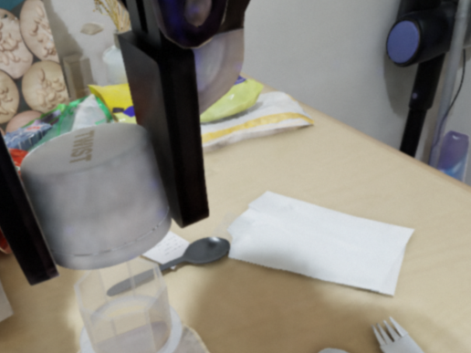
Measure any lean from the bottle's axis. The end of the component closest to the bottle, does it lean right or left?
It leans right.
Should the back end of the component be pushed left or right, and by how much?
Right, 4°
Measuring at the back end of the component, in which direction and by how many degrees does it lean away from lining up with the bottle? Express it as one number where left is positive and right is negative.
+4°
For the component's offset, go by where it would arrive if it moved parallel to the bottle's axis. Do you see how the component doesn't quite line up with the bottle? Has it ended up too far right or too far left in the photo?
It's ended up too far right.
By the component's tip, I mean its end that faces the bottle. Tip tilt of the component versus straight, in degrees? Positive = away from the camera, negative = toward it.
-8°
